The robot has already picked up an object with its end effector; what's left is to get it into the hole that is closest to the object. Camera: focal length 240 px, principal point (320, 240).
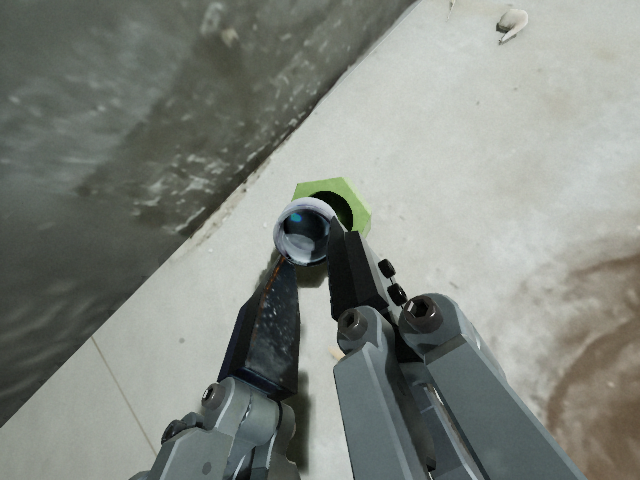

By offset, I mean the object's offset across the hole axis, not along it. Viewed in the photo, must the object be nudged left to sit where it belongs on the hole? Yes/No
No

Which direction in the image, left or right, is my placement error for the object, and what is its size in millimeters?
Left, 6 mm

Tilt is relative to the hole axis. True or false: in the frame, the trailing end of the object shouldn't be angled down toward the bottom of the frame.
True

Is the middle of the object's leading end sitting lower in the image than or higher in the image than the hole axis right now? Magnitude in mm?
1 mm lower

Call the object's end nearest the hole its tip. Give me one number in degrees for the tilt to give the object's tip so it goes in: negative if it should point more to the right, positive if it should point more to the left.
-9°

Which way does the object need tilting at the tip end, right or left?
Right

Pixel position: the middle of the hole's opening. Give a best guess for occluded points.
(324, 219)

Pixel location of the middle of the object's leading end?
(309, 225)

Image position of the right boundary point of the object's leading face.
(339, 225)

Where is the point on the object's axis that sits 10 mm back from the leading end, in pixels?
(306, 233)

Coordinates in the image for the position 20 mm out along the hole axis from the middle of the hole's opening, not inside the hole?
(315, 227)

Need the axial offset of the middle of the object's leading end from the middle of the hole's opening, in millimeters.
11

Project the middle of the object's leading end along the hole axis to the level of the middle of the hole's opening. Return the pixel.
(314, 222)
